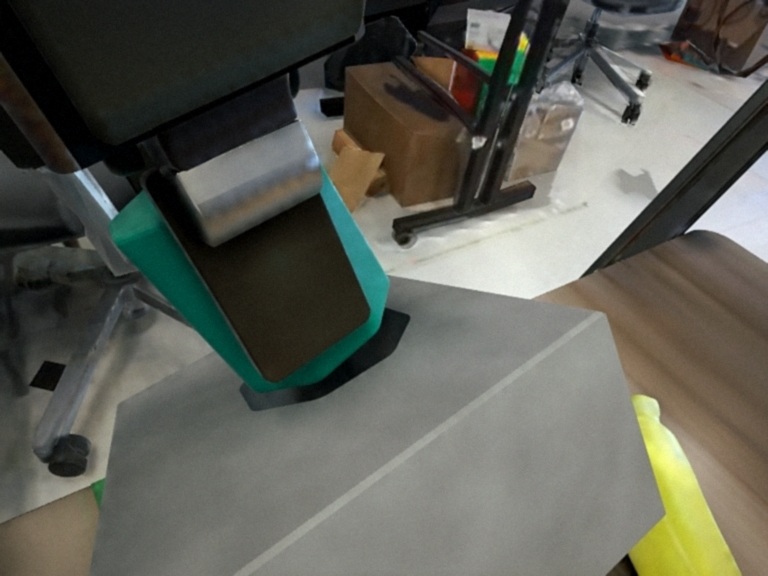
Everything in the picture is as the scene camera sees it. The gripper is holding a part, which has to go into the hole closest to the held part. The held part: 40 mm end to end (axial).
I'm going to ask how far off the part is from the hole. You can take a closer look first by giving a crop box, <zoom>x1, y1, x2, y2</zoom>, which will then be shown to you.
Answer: <zoom>190, 170, 510, 490</zoom>
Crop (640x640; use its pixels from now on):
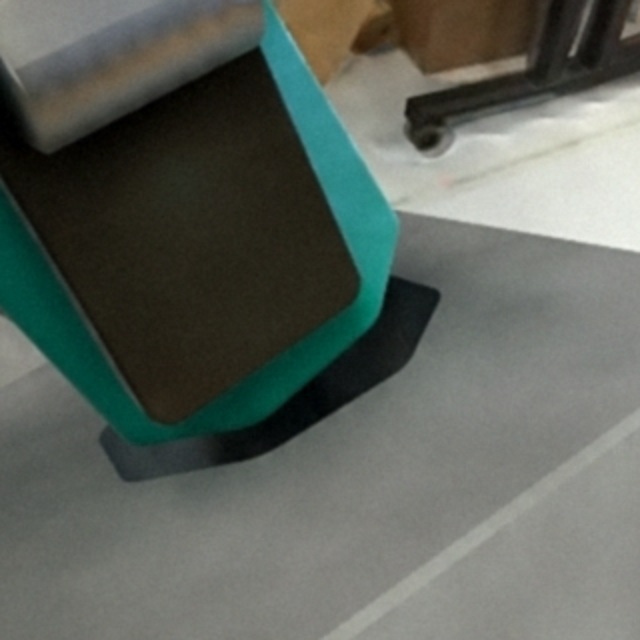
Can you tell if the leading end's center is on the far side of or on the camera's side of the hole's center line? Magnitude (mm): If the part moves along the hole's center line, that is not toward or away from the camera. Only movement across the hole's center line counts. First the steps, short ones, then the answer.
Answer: Leading end at x=244, y=306, hole at x=268, y=364
Gap along the axis ≈ 7.4 mm
Pushed straight in, it lands at x=272, y=362
Its miss has a component of 1.0 px away from the camera
Scale that way ≈ 3.04 px/mm
Offset = 1.0 / 3.04 = 0.3 mm
Final answer: Far side, 0.3 mm
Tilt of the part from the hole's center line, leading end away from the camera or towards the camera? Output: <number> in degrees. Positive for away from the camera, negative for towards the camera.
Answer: 15
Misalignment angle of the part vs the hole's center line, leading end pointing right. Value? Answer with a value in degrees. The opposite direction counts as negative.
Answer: 9
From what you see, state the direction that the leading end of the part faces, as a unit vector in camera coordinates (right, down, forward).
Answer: [0.44, 0.72, 0.54]
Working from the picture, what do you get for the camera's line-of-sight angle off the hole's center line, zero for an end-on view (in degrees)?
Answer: 70°
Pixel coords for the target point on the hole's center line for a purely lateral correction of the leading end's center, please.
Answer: x=240, y=309
